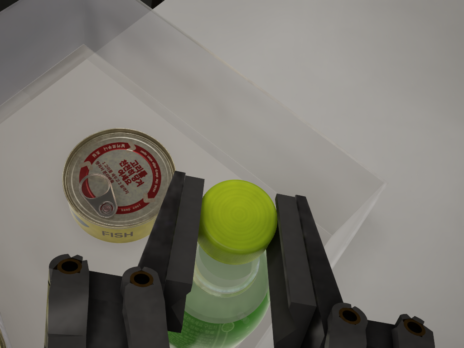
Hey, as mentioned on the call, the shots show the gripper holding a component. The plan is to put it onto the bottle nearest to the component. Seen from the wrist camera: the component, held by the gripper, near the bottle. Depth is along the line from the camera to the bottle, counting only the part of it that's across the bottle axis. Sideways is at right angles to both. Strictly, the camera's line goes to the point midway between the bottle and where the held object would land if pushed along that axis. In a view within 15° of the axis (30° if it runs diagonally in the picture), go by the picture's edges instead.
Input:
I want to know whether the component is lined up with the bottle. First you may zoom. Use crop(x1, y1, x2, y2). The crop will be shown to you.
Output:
crop(150, 180, 290, 320)
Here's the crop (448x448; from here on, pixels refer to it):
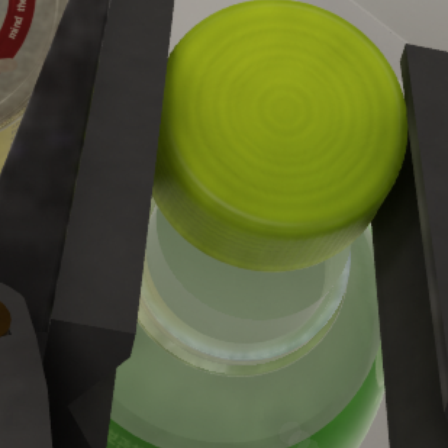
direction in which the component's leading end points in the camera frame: [-0.17, 0.45, 0.88]
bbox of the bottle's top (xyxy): [156, 128, 352, 319]

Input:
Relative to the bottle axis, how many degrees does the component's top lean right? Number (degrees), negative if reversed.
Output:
0
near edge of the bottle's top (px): [211, 309]
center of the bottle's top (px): [255, 221]
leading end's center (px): [265, 150]

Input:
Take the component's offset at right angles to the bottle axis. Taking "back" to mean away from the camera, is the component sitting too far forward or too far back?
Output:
too far back

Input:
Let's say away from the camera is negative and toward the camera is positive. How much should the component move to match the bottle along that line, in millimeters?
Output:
+3 mm
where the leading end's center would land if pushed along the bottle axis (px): [245, 192]
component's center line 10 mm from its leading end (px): [280, 119]
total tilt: 0 degrees
